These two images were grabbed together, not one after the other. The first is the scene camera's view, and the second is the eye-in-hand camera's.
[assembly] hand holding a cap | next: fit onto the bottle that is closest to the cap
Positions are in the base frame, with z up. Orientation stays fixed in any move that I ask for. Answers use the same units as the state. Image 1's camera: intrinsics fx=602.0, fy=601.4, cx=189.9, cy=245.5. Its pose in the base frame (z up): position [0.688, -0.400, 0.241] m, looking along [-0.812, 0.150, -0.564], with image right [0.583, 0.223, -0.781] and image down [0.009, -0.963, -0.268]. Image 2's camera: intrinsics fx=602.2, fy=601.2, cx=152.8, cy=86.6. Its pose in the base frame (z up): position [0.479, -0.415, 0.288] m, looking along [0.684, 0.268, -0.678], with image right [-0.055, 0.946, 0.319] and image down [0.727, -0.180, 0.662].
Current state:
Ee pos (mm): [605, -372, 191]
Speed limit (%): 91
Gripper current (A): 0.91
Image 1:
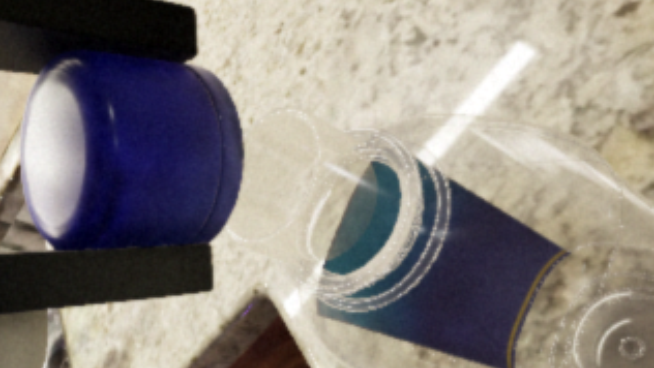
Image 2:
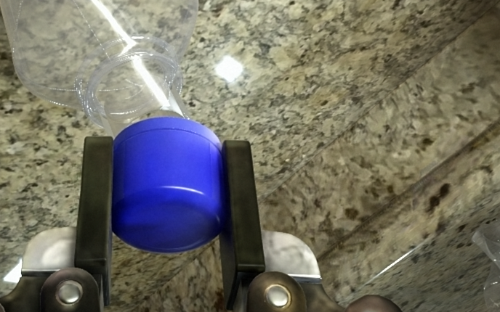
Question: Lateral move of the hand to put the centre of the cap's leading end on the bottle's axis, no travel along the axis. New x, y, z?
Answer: [612, -371, 191]
